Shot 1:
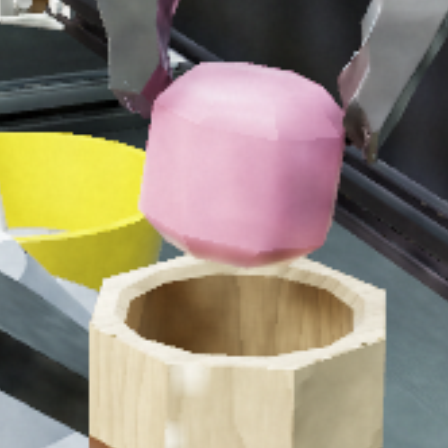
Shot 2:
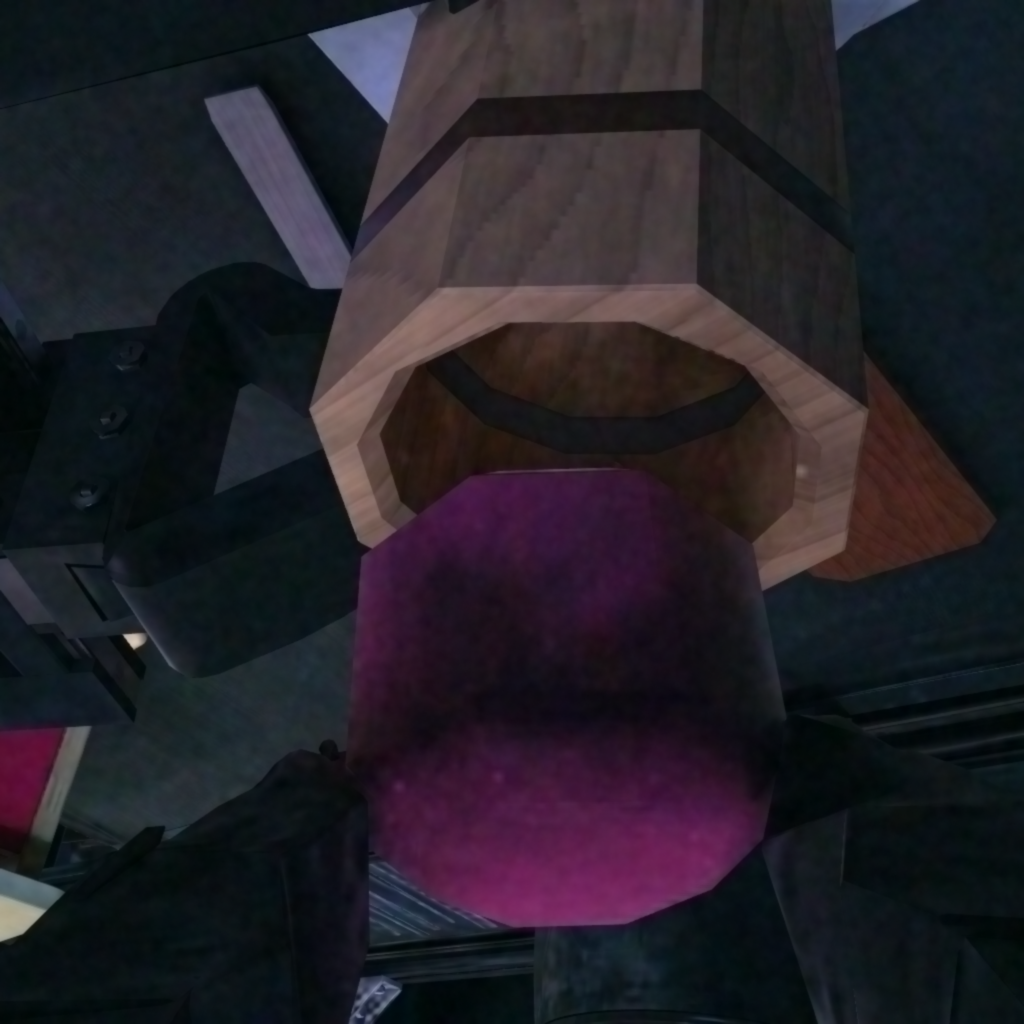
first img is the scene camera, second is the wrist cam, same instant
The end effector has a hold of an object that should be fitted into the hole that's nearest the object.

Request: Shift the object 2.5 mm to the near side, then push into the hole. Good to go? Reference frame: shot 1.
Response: No. Swing the object's rear end 8 degrees left and 3 degrees to the near side, pivoting on its leading end. Then make that move, and slide it straight in.

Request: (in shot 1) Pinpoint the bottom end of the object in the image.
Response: (231, 245)

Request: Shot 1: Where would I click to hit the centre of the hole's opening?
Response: (241, 307)

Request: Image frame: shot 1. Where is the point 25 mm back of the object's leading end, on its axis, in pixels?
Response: (257, 80)

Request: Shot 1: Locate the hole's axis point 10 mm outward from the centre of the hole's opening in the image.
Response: (241, 242)

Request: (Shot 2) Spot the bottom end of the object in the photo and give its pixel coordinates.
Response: (554, 550)

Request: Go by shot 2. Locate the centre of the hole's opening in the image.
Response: (587, 481)

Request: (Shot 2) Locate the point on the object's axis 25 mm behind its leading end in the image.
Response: (571, 868)

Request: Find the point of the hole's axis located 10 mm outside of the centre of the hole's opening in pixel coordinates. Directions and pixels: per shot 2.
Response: (577, 585)

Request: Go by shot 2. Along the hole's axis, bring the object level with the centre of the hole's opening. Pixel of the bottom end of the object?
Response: (563, 462)

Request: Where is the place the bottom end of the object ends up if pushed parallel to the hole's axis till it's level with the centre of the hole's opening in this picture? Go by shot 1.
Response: (230, 300)

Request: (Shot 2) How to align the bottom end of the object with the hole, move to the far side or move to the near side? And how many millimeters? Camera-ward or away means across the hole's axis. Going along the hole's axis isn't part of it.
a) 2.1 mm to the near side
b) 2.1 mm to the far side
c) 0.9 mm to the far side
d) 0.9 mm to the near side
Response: b

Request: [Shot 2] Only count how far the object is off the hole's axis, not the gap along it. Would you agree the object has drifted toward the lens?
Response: Yes

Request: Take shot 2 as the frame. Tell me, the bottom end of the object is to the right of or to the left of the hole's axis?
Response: left

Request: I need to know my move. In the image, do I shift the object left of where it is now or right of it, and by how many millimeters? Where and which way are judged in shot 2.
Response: Right of it, 2.0 mm
